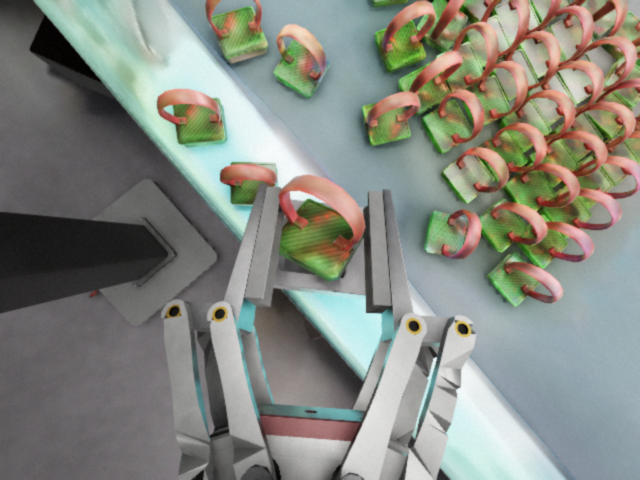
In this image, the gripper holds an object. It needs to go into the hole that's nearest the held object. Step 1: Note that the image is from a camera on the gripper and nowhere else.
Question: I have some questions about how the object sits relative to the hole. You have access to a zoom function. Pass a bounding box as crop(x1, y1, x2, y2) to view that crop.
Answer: crop(240, 160, 430, 350)
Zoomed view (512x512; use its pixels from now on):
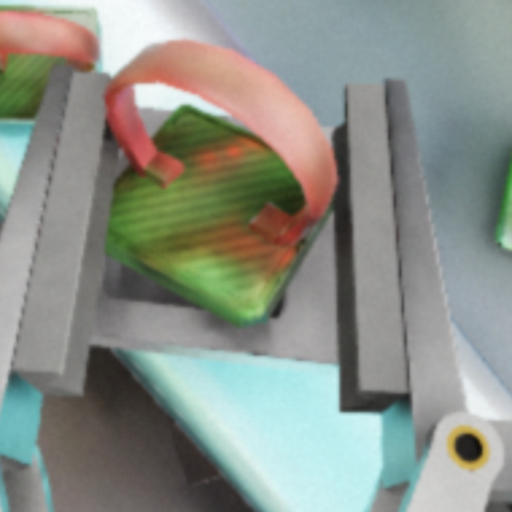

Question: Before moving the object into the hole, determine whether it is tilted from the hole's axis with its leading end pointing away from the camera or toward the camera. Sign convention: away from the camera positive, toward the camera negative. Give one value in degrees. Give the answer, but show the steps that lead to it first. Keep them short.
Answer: Leading end at (215, 220)
30 mm back along its center line: (214, 138)
If it were straight, that would be at (212, 177)
The difference has a component of 40.5 px away from the camera
At about 4.85 px/mm, that's 40.5 / 4.85 = 8.4 mm
Its rear end leans asin(8.4 / 30) = 16° that way, so its leading end points toward the camera
=> -16

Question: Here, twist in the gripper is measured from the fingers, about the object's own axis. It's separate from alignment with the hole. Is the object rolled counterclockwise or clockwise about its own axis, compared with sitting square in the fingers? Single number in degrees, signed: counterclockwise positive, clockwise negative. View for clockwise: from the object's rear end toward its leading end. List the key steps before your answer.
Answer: Across its leading end, its midline runs from (136, 180) to (301, 264)
Square in the fingers, that would run from (120, 216) to (312, 225)
So it's rolled about 28° clockwise
=> -28

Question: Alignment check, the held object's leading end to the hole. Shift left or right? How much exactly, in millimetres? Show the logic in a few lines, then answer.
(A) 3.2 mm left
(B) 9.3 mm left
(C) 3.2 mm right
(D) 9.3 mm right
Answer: Leading end at (215, 220), hole at (202, 223)
Gap along the axis ≈ 11.3 mm
Pushed straight in, it lands at (216, 233)
Its miss has a component of 12.7 px right
Scale that way ≈ 3.95 px/mm
Offset = 12.7 / 3.95 = 3.2 mm
=> A

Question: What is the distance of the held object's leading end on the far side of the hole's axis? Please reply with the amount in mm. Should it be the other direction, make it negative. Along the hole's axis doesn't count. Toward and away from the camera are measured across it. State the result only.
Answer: -3.0

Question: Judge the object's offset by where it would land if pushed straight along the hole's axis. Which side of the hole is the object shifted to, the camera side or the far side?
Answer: The camera side, 3.0 mm.

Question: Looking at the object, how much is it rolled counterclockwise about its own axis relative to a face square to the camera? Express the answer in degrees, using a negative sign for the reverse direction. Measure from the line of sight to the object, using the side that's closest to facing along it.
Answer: -31

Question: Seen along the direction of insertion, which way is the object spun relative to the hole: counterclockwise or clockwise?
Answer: It's spun clockwise.

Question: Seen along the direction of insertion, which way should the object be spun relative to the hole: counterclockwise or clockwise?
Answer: It should be spun counterclockwise.

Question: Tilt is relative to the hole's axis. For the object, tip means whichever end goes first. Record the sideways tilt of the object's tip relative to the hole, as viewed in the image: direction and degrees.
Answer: Left, 3°
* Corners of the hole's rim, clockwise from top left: (117, 134), (311, 155), (296, 320), (88, 295)
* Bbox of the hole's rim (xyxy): [88, 134, 311, 320]
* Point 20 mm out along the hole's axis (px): (199, 199)
